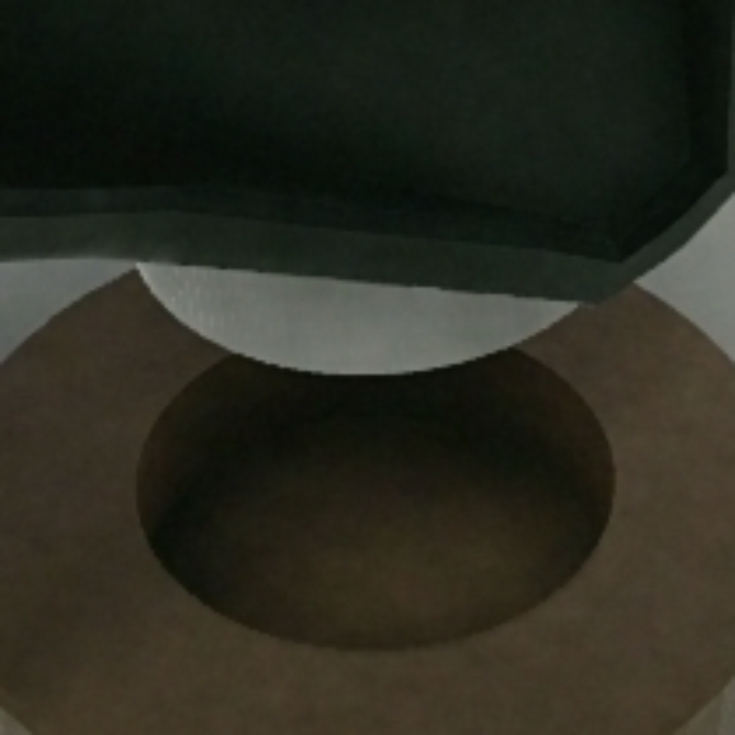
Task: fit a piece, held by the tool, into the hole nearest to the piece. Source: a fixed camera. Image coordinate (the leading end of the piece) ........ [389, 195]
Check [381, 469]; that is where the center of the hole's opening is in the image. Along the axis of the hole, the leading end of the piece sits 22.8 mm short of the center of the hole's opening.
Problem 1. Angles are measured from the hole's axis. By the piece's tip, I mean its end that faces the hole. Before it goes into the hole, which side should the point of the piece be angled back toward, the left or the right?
It should be angled back toward the left.
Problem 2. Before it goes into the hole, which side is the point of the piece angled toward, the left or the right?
It's angled toward the right.
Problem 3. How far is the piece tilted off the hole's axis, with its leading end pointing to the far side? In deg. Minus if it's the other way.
4
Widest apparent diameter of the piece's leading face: 514 px
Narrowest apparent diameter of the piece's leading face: 329 px
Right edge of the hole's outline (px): [615, 471]
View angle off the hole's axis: 46°
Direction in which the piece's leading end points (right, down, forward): [-0.07, 0.77, 0.63]
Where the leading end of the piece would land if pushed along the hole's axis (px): [378, 470]
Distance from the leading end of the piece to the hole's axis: 0.2 mm
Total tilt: 7°
